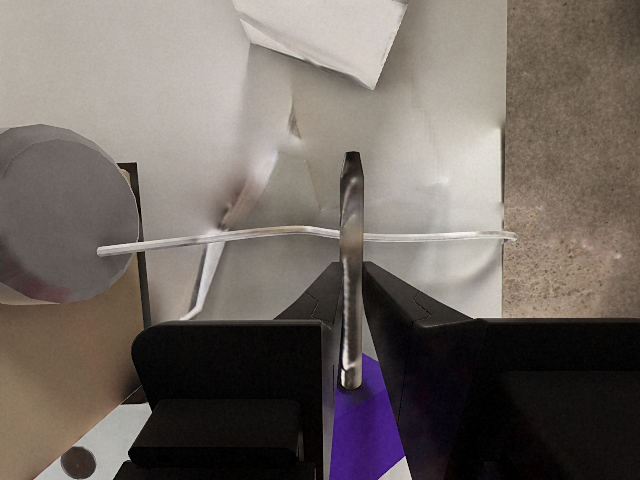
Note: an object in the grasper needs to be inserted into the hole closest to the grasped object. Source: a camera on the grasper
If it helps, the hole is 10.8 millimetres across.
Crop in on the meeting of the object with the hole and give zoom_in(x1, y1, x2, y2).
zoom_in(310, 290, 460, 440)
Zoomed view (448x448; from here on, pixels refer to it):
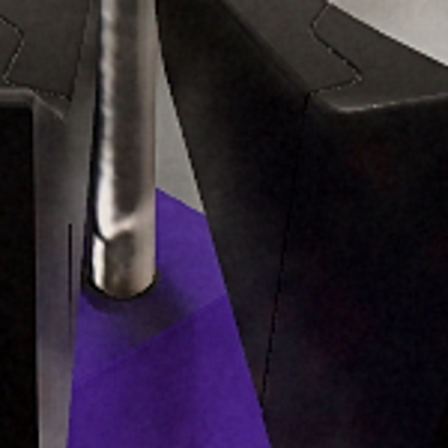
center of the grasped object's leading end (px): (120, 284)
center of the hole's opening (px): (118, 273)
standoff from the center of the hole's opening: 2.4 mm
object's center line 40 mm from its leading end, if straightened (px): (116, 23)
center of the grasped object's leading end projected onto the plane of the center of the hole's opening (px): (120, 299)
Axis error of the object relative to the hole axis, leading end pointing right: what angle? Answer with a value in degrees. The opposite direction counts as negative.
-1.3
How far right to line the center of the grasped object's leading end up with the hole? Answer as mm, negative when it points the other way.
-0.2
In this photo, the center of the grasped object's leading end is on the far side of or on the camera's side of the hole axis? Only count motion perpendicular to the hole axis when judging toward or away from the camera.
camera's side
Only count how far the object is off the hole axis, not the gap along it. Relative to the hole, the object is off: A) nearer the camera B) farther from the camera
A
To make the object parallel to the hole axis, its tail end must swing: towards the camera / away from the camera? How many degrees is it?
away, 1.9°
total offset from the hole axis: 6.3 mm
